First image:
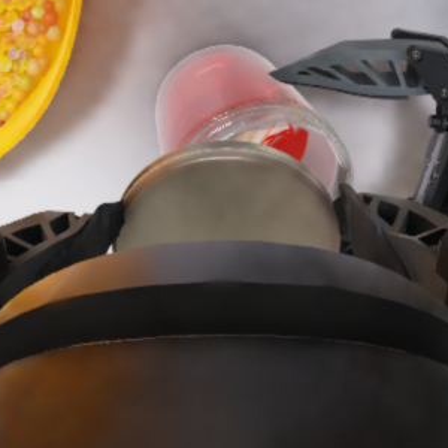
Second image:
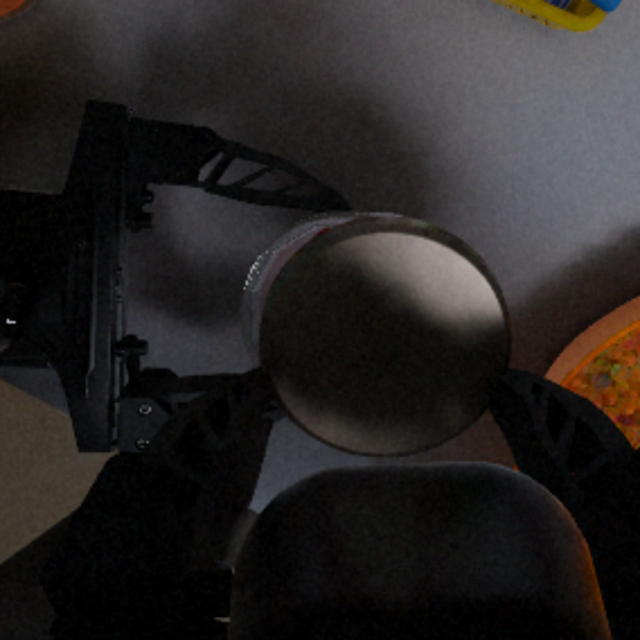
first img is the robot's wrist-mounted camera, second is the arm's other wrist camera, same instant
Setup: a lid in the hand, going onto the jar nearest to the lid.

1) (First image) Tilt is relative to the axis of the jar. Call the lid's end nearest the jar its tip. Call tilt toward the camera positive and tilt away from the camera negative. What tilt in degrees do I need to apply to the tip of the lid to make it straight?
+13°
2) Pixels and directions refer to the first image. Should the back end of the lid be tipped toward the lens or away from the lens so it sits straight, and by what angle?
Away from the lens, 13°
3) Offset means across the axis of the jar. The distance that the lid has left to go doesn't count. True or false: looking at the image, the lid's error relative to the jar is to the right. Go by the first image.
False
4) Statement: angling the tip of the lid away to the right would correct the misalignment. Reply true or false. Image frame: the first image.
false
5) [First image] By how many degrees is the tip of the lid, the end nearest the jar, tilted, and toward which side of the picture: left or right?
9° to the right
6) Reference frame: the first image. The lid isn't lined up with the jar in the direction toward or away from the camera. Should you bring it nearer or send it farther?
Farther
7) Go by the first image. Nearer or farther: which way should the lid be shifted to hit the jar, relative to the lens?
Farther
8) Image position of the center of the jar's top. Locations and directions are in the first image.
(268, 204)
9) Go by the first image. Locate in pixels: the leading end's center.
(225, 242)
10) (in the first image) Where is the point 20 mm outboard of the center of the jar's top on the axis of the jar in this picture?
(283, 235)
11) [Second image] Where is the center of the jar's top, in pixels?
(337, 321)
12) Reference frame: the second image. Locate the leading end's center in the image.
(386, 338)
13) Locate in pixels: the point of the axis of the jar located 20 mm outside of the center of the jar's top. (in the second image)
(322, 333)
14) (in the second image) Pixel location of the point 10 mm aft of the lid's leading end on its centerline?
(387, 350)
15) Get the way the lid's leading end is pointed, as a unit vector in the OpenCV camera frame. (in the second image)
[-0.05, -0.29, 0.96]
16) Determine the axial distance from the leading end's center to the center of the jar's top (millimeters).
19
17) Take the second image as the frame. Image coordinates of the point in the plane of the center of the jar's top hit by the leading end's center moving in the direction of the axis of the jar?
(395, 326)
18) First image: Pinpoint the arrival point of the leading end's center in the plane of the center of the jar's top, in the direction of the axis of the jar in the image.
(215, 210)
